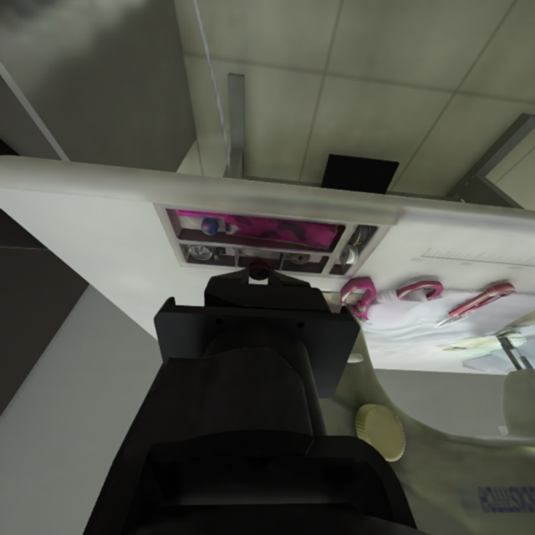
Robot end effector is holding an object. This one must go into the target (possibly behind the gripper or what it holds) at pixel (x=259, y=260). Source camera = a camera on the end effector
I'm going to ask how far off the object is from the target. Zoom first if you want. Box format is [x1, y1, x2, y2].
[210, 200, 310, 300]
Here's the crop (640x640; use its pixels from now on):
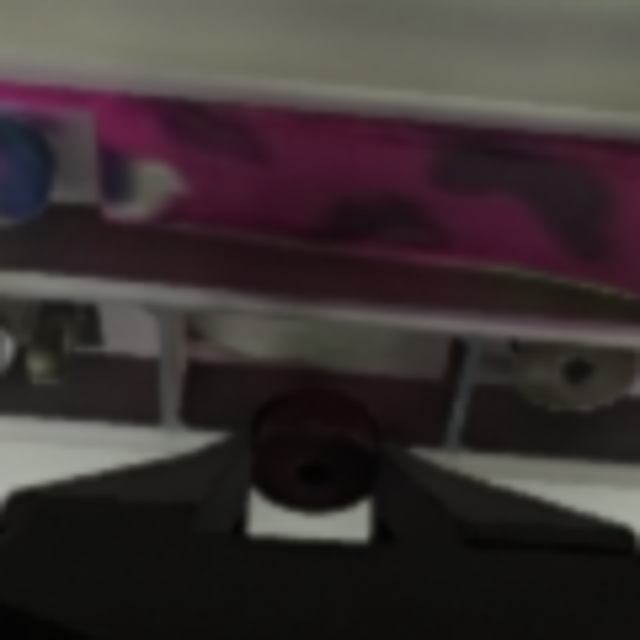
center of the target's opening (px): (315, 384)
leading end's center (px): (315, 432)
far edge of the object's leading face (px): (313, 475)
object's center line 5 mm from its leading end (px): (314, 456)
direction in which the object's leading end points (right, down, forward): [0.01, -0.73, 0.68]
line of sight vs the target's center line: 51.1 degrees
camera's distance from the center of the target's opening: 19.3 cm
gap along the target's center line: 3.6 mm
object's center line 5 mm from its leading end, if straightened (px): (314, 458)
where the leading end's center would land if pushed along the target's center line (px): (317, 415)
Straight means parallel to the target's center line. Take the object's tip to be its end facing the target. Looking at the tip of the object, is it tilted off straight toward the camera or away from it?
Away
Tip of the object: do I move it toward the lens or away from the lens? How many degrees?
Toward the lens, 6.1°
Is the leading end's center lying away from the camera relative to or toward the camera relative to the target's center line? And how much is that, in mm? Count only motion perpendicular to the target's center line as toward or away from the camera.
away, 7.7 mm
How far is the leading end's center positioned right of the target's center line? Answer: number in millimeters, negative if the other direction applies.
0.5
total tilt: 6.1 degrees
